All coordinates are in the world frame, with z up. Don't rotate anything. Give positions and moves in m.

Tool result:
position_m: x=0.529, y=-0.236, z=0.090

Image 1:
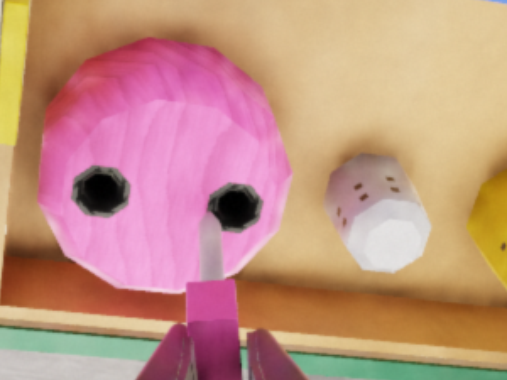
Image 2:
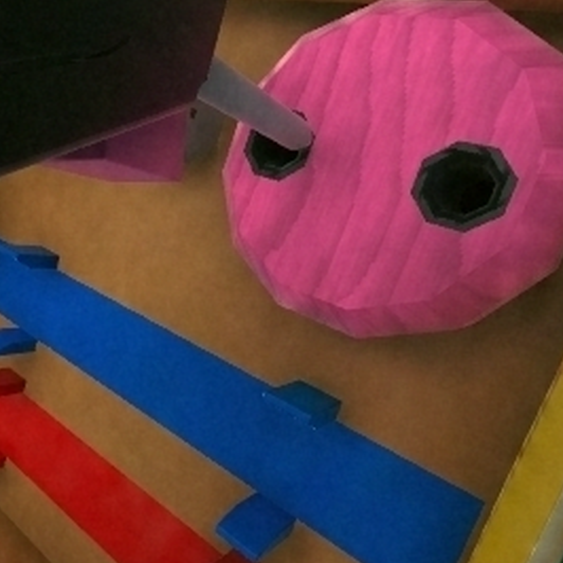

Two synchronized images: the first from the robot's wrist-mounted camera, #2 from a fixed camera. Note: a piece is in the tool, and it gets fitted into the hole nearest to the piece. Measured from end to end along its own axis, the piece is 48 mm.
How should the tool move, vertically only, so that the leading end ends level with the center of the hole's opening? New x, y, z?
x=0.529, y=-0.236, z=0.088
